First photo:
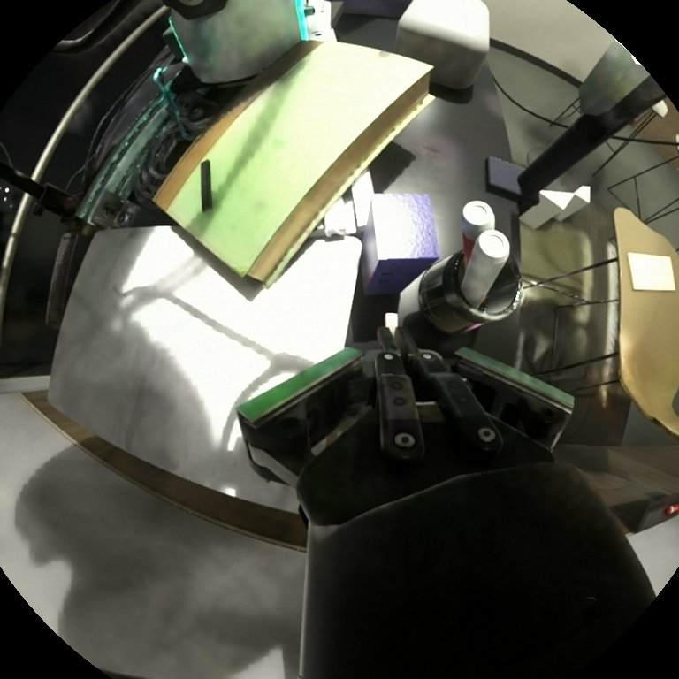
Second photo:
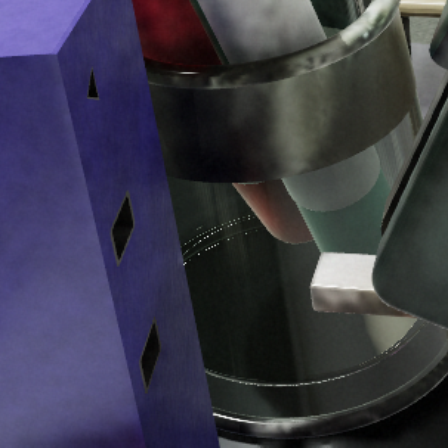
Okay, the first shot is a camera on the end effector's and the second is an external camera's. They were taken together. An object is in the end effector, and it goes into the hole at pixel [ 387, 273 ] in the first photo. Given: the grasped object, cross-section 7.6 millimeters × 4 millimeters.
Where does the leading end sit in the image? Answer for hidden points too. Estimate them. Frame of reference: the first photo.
(391, 313)

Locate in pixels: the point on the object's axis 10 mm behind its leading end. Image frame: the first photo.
(391, 330)

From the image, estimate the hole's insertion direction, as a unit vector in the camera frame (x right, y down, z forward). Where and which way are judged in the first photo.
[-0.07, -1.00, 0.02]

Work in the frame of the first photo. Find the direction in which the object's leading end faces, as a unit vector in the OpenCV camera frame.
[0.02, -1.00, 0.00]

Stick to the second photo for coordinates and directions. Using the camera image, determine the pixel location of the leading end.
(316, 280)

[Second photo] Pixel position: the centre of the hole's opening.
(123, 227)

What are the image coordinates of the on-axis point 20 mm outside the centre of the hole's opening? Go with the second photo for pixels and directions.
(279, 225)

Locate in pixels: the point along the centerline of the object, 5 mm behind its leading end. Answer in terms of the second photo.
(356, 283)

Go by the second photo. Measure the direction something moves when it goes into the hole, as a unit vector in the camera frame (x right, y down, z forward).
[-0.94, 0.07, 0.33]

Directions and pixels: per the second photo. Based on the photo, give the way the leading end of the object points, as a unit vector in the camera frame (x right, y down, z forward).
[-0.92, 0.02, 0.40]

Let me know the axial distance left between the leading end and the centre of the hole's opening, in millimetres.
23 mm

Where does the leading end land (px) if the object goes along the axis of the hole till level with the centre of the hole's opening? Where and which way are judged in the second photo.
(138, 280)

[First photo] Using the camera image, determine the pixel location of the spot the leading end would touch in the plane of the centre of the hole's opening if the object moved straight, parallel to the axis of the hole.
(387, 277)

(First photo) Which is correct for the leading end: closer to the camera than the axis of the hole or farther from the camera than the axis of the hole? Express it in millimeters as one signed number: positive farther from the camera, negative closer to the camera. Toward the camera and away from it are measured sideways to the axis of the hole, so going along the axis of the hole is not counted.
9

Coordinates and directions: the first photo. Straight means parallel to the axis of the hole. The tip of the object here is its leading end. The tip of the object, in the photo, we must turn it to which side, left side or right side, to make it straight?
left

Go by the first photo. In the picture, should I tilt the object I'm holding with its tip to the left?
Yes

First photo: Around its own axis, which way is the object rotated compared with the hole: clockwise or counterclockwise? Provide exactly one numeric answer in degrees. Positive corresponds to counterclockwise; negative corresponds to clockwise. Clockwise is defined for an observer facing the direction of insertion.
0
